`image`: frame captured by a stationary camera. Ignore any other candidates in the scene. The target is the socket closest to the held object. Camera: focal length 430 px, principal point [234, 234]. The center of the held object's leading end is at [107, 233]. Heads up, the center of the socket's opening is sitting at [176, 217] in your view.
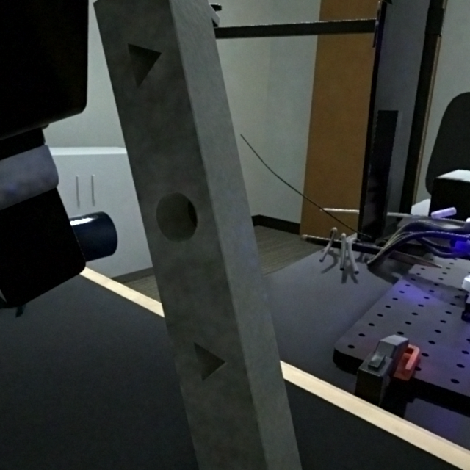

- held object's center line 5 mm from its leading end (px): [92, 236]
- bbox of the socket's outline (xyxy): [156, 192, 197, 243]
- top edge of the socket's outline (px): [169, 192]
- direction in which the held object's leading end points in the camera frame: [0.70, -0.21, 0.68]
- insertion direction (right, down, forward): [0.50, -0.19, 0.84]
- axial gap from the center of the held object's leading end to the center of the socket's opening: 26.5 mm
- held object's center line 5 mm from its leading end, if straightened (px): [94, 236]
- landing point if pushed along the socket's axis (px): [162, 219]
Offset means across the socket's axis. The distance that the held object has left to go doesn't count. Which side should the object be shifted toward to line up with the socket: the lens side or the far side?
the lens side
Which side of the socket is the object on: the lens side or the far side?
the far side
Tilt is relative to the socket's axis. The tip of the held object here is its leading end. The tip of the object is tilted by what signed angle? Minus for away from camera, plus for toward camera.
+14°
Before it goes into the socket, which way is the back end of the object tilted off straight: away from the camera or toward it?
The back end is tilted 14° away from the camera.
